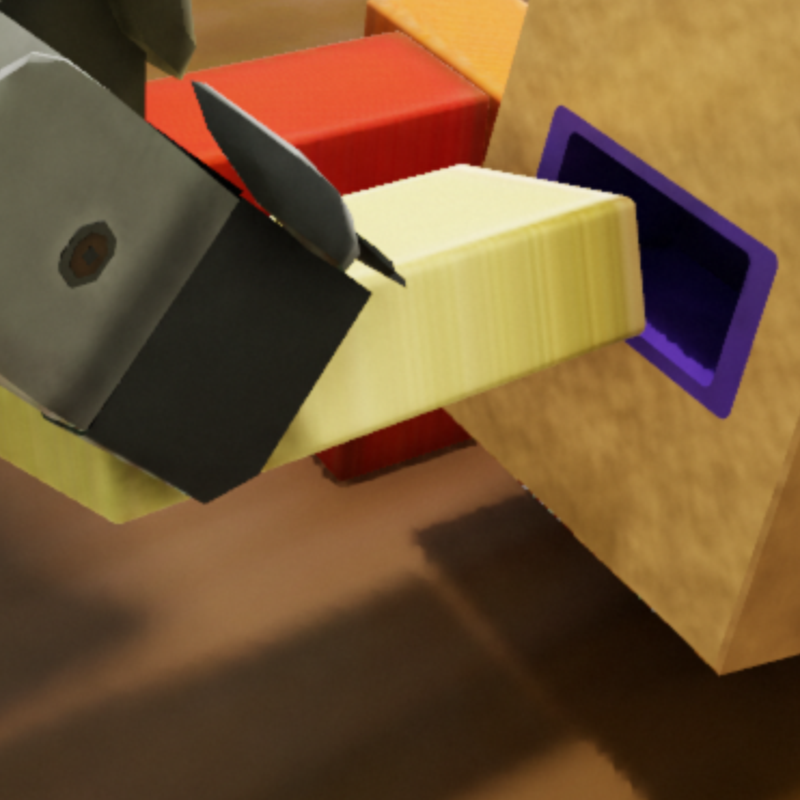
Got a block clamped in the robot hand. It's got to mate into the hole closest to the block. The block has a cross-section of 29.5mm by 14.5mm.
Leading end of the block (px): (552, 243)
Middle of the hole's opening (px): (637, 254)
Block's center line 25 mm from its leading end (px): (358, 304)
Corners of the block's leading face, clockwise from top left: (463, 161), (638, 195), (651, 334), (476, 285)
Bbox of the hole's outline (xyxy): [535, 128, 752, 390]
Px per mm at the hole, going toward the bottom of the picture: 9.5
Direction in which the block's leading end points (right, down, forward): [0.77, -0.16, 0.62]
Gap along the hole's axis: 6 mm
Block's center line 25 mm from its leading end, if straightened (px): (357, 255)
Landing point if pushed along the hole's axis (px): (593, 240)
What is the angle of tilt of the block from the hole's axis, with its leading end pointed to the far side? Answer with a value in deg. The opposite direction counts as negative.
-3
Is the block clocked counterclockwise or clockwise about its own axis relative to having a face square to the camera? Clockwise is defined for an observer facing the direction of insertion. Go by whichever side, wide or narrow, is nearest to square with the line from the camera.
Clockwise
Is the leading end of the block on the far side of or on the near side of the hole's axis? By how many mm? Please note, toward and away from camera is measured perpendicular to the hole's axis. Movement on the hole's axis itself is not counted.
Far side, 7 mm
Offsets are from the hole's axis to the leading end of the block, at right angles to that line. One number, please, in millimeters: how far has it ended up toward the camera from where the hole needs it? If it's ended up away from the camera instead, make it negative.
-7 mm
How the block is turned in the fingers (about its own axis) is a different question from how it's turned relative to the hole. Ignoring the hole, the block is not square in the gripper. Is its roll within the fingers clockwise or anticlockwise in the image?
Anticlockwise
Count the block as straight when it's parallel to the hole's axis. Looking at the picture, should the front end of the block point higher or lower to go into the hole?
lower
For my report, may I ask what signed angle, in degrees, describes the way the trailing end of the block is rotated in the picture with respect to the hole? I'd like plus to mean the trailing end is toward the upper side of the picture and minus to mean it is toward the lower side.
-11°
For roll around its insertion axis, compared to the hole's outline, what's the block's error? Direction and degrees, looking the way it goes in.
Counterclockwise 19°
